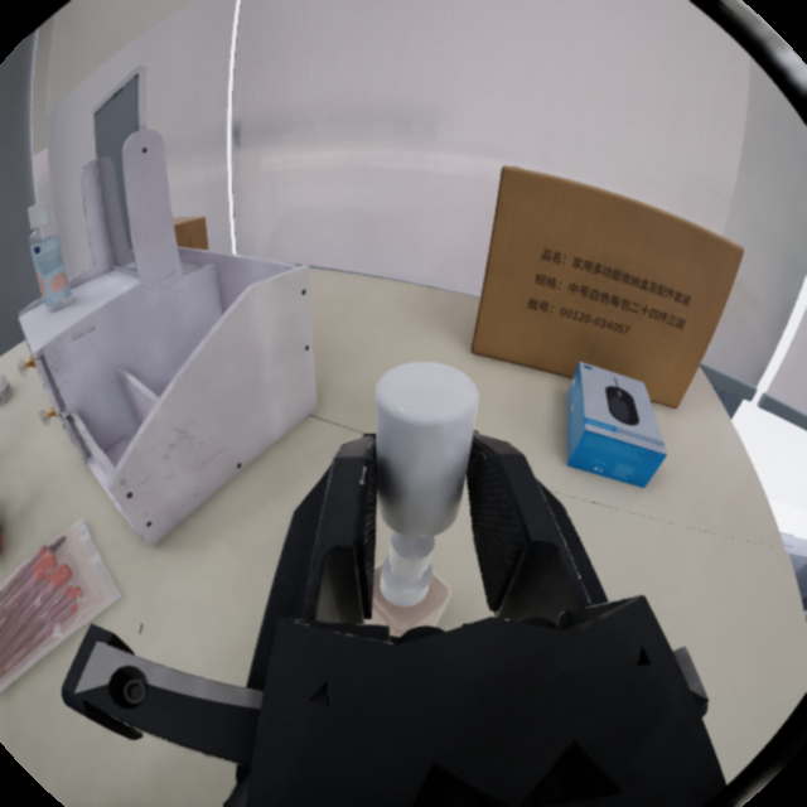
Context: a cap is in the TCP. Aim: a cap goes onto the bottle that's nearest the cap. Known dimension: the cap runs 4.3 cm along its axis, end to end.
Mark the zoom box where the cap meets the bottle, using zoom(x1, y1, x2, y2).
zoom(310, 350, 570, 610)
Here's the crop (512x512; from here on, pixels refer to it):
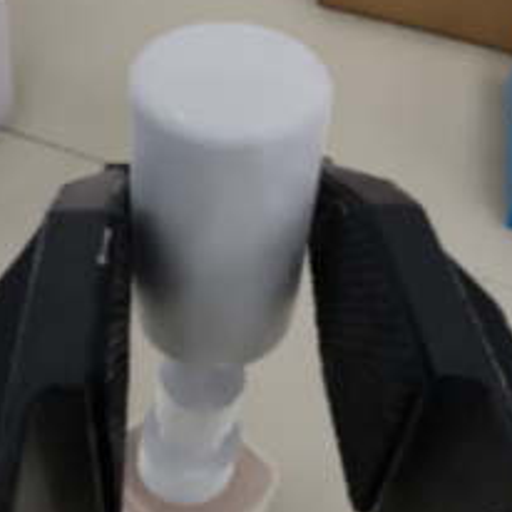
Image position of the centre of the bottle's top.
[203, 372]
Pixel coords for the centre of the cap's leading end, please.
[214, 304]
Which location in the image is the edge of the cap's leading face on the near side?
[201, 370]
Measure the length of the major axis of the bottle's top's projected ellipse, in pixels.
87
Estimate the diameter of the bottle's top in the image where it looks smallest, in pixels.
72
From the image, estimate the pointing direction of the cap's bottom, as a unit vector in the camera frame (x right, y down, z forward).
[-0.02, 0.80, 0.59]
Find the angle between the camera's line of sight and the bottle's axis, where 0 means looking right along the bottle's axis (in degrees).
32
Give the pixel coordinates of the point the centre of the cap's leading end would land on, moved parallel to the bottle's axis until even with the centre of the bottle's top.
[203, 361]
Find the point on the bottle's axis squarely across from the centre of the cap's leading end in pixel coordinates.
[214, 315]
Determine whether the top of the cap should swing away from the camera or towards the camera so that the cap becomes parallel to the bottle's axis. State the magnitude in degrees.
0 deg
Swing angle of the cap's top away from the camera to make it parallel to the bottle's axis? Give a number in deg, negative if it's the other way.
0
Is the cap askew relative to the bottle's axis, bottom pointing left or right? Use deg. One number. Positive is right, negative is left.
+4
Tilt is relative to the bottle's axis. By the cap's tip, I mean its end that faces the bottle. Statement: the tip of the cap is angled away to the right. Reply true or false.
true
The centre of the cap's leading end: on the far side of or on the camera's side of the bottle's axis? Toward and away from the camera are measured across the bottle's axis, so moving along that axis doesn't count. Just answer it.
far side
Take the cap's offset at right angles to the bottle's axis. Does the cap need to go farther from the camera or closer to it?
Closer to the camera, by 2 mm.
